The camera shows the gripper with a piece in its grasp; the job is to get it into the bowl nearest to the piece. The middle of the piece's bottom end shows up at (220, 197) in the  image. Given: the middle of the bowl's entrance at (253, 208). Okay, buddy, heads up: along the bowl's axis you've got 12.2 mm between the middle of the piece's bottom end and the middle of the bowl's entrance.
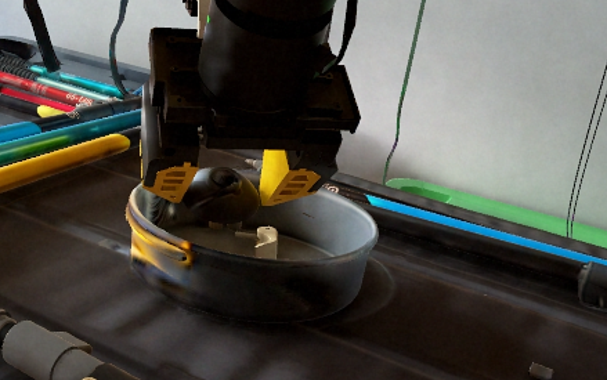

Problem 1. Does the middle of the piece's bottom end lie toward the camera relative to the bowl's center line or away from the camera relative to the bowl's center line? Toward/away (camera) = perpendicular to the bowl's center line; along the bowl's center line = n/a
Toward
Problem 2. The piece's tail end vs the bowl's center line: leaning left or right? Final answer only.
Right
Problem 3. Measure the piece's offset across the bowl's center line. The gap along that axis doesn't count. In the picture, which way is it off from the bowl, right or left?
left
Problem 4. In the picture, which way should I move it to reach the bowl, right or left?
right
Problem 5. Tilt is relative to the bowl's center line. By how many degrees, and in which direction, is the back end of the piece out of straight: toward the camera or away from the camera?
20.4°, toward the camera
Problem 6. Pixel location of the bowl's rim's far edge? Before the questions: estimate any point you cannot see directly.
(256, 172)
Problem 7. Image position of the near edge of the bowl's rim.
(249, 255)
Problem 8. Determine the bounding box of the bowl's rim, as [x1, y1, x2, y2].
[136, 169, 372, 259]
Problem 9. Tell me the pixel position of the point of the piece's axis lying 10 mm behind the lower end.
(222, 184)
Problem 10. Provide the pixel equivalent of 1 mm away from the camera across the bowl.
0.6
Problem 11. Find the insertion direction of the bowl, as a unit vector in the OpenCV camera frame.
[-0.11, 0.93, 0.35]
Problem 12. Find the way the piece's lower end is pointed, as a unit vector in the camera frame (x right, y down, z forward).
[-0.13, 0.75, 0.65]
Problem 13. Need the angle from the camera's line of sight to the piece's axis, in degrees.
49.8
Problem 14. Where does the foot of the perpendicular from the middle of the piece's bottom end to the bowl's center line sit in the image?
(256, 190)
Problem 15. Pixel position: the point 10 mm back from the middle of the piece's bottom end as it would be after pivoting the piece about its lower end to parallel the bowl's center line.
(222, 181)
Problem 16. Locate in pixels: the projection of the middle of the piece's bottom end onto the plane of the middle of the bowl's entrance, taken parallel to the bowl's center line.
(217, 215)
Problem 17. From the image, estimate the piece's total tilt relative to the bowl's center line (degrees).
20.8
